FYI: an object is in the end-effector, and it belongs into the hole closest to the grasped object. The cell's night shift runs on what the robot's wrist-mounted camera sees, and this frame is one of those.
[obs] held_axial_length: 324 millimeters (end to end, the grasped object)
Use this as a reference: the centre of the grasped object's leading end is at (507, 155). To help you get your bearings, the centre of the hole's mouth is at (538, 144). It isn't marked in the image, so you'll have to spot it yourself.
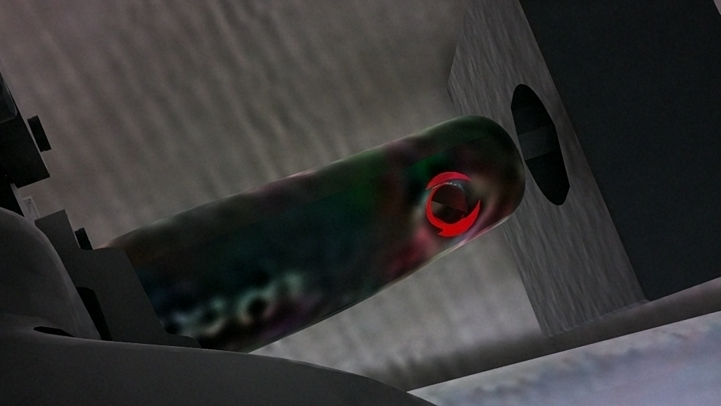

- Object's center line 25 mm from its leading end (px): (408, 201)
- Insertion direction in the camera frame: [0.95, -0.32, 0.07]
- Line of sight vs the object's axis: 66.7°
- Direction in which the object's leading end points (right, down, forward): [0.89, -0.40, 0.22]
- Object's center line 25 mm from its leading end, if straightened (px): (400, 191)
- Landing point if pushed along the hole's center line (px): (538, 145)
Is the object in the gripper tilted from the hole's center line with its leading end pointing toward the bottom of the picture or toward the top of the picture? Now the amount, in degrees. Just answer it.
Up, 5.5°
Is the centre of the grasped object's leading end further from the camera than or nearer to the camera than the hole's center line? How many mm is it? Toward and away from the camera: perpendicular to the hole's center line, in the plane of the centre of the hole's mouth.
Nearer, 0.1 mm
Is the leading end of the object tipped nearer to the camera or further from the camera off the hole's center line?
Further
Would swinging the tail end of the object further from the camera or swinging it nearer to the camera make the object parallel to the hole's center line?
Further
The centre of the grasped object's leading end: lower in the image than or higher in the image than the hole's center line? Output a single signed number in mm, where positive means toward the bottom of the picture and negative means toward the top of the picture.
0.1
